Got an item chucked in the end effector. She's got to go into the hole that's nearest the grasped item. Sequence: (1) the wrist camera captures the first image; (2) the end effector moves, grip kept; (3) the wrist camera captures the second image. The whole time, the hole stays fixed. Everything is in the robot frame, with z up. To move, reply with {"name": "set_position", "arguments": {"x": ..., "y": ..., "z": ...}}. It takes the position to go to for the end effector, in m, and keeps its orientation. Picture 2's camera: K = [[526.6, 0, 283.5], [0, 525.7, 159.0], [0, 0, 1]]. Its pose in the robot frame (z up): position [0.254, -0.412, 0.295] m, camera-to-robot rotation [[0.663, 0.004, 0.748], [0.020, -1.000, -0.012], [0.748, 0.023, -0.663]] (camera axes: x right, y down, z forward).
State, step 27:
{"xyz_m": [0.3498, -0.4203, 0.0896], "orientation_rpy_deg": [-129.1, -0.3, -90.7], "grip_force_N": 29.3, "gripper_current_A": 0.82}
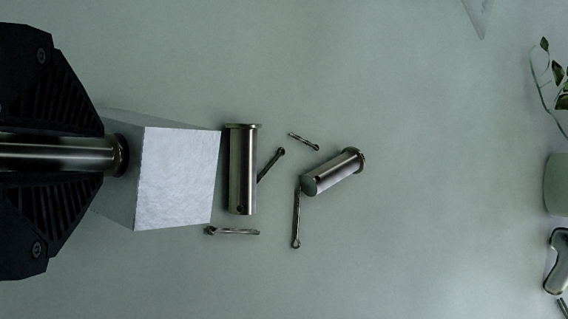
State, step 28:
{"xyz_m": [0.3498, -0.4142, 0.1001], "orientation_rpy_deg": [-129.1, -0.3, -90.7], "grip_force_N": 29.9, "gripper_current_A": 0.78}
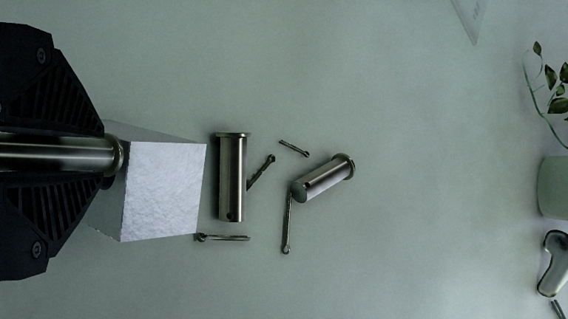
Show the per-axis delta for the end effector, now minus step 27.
[0.0000, 0.0061, 0.0105]

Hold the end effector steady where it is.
{"name": "set_position", "arguments": {"x": 0.3498, "y": -0.4142, "z": 0.1001}}
